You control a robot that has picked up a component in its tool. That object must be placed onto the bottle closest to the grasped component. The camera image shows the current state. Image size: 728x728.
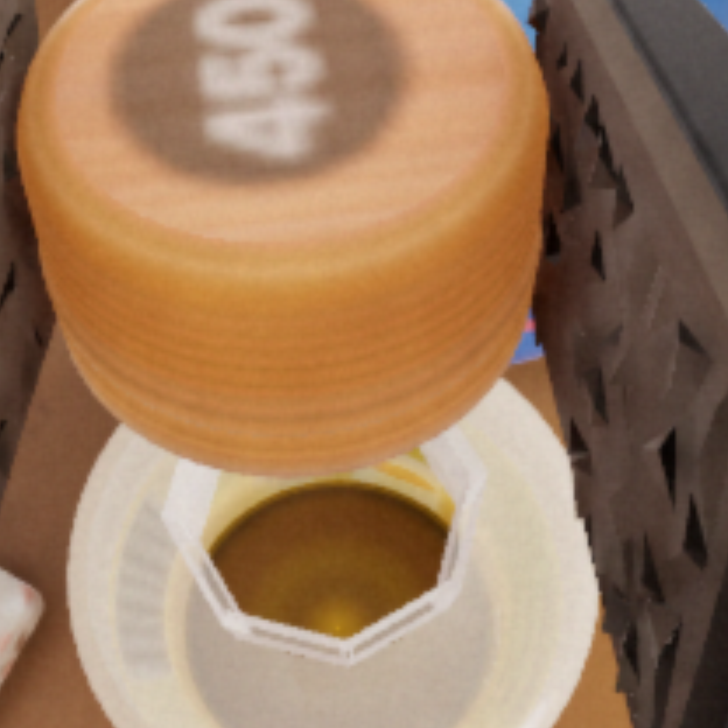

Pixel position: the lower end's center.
(294, 274)

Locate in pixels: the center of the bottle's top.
(325, 497)

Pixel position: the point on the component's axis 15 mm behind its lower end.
(281, 116)

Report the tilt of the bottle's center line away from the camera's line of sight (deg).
10°

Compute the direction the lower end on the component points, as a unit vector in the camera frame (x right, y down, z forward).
[0.04, 0.73, 0.68]

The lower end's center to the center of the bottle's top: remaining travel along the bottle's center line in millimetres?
Unclear from nearly end-on: roughly 17 to 29 mm. A side view would help.

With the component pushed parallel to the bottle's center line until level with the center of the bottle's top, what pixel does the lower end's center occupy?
(304, 365)

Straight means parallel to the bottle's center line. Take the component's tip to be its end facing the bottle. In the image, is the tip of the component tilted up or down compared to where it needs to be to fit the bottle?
down

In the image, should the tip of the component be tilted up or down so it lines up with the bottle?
up

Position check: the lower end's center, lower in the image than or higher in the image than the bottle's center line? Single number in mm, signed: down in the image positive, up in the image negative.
-11.2

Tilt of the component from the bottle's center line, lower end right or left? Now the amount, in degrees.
right, 1°
